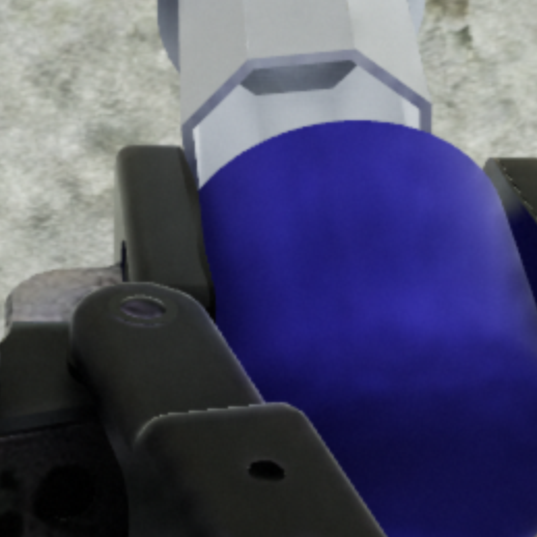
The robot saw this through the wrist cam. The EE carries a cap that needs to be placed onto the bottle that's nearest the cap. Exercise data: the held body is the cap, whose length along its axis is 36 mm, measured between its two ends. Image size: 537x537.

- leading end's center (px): (337, 256)
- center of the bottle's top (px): (306, 157)
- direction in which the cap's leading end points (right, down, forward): [0.02, -0.64, 0.77]
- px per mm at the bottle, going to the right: 8.7
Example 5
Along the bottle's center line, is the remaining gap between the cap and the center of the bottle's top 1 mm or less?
no
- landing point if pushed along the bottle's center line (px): (324, 171)
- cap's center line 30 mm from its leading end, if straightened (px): (367, 461)
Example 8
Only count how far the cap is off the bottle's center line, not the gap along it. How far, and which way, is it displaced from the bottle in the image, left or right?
1.9 mm right
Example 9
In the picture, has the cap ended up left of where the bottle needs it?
No
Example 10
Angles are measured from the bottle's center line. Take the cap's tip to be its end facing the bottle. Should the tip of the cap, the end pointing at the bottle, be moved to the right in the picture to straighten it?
Yes
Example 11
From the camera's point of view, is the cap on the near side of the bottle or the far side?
The far side.
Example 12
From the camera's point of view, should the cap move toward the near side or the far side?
Toward the near side.
